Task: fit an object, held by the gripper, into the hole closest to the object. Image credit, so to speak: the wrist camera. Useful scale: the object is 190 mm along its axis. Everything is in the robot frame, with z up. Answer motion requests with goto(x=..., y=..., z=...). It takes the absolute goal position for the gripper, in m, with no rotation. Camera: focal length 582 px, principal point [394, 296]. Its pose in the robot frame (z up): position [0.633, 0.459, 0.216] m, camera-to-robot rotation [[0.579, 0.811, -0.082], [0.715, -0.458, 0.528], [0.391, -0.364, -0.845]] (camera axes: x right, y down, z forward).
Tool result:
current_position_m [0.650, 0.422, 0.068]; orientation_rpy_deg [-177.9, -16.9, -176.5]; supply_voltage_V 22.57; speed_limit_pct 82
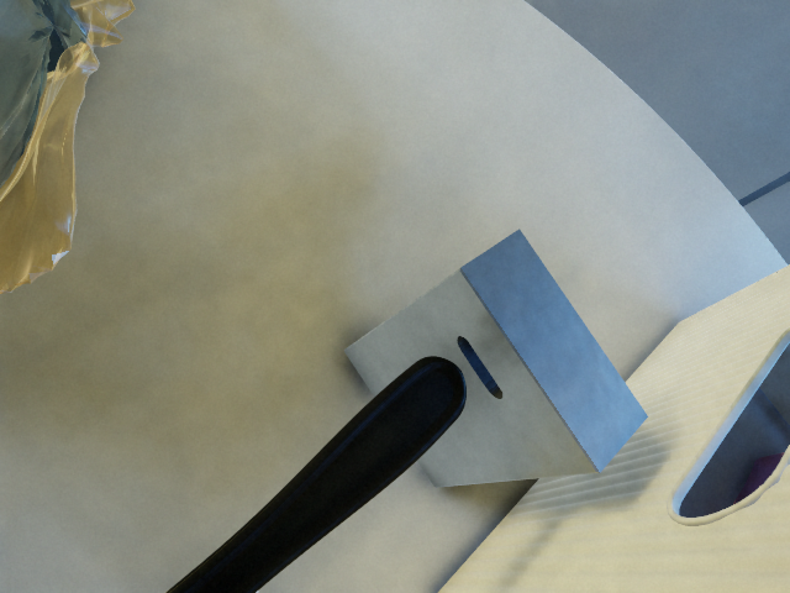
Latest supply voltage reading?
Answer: 22.57 V

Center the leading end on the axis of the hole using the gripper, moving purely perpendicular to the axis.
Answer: goto(x=0.654, y=0.422, z=0.067)
